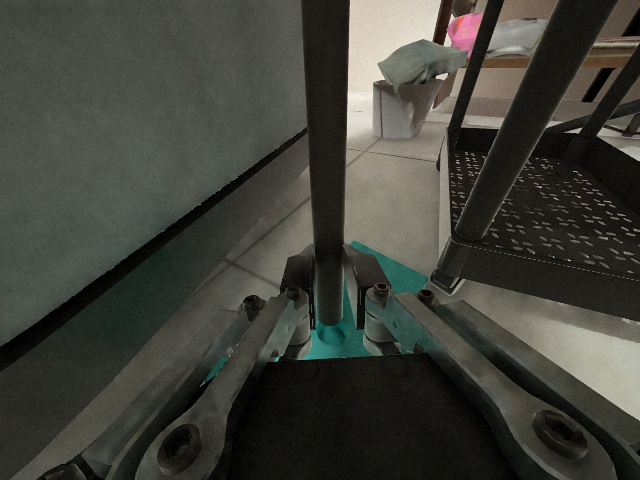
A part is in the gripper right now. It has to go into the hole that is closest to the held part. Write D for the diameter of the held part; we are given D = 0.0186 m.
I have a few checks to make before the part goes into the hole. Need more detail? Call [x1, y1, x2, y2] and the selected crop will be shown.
[260, 210, 420, 370]
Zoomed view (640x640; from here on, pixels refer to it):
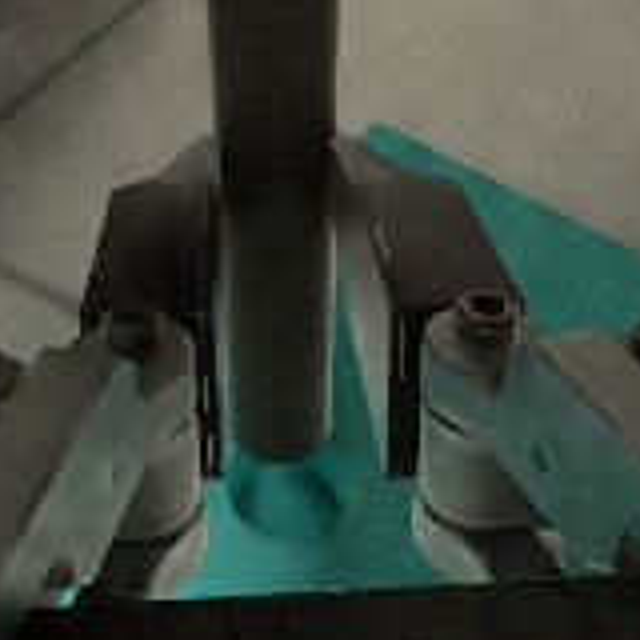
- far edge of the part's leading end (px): [278, 385]
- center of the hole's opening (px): [285, 480]
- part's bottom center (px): [278, 423]
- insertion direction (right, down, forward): [0.04, 0.76, 0.65]
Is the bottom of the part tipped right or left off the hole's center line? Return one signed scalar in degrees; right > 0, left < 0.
0
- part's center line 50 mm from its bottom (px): [275, 191]
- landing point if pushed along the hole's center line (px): [279, 458]
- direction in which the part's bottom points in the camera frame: [0.03, 0.89, 0.46]
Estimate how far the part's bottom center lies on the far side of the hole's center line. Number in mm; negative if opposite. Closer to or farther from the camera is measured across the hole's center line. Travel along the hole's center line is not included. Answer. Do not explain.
4.4
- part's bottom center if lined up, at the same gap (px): [284, 445]
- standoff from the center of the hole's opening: 12.5 mm
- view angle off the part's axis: 43 degrees
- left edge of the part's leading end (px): [227, 423]
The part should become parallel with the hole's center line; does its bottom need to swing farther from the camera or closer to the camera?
farther
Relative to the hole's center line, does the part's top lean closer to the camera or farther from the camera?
farther
